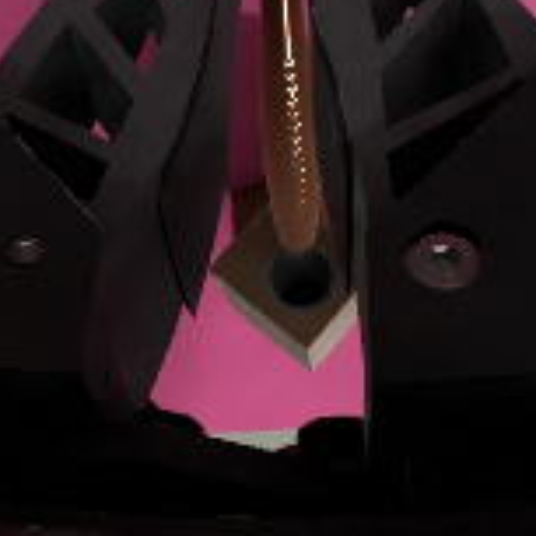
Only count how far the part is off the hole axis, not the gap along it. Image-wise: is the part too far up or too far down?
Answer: Too far up

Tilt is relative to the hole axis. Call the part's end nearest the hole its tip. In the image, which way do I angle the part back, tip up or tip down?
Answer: Tip up
